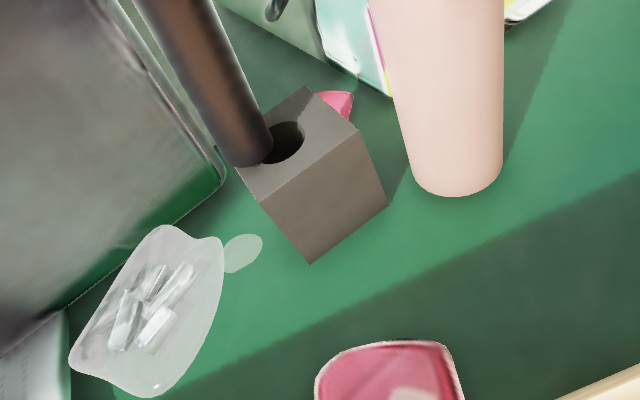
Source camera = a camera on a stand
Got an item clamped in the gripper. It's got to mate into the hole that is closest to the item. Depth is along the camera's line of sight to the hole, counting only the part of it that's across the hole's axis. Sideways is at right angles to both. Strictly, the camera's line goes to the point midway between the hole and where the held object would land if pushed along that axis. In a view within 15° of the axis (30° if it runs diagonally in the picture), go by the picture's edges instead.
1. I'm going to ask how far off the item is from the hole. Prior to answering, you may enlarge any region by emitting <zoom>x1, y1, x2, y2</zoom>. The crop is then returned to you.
<zoom>100, 0, 360, 260</zoom>
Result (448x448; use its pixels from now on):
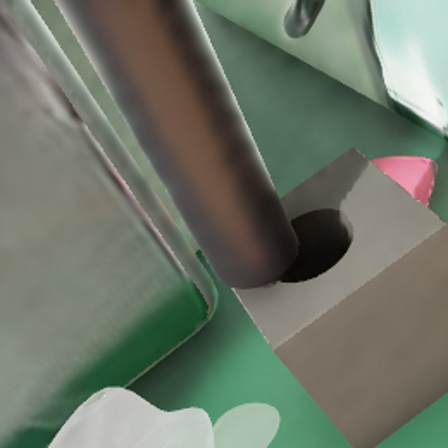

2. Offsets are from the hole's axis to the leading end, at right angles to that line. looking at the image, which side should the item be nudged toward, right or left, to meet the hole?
right

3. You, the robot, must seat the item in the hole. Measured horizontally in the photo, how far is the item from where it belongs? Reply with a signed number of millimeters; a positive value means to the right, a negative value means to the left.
-10.4 mm

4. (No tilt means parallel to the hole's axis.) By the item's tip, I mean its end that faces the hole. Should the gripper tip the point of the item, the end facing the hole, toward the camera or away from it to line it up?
Away from it

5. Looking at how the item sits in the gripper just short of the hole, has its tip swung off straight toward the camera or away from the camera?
Its tip has swung 2° toward the camera.

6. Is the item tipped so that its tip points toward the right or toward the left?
Its tip points toward the left.

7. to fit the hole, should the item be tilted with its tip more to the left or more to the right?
right

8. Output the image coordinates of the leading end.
(258, 259)

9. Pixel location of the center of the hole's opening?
(308, 244)

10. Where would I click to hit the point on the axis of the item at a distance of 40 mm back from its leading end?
(167, 82)

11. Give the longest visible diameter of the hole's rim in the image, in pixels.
99 px

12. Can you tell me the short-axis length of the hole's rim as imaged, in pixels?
62 px

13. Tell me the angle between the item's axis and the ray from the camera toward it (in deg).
55 degrees

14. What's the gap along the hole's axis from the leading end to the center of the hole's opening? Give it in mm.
1.7 mm

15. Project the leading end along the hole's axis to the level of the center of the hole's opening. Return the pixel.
(262, 265)

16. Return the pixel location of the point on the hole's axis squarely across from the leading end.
(304, 239)
